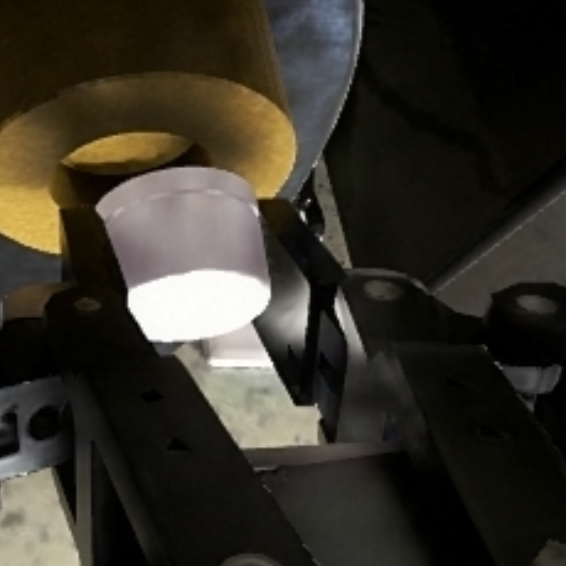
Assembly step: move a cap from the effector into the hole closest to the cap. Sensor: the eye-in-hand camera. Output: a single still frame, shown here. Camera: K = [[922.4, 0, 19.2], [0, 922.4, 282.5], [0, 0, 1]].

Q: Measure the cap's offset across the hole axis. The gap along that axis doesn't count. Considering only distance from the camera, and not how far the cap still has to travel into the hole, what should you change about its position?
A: Move it farther from the camera

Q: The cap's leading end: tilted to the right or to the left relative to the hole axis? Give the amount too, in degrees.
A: 0°
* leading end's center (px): (173, 210)
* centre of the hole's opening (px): (130, 181)
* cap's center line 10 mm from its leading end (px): (180, 259)
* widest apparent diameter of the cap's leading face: 165 px
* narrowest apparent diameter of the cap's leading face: 79 px
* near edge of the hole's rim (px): (122, 133)
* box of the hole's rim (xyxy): [48, 132, 213, 223]
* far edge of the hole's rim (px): (137, 222)
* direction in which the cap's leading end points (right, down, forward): [-0.05, -0.90, 0.44]
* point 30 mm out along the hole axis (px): (149, 326)
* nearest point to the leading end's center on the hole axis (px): (136, 224)
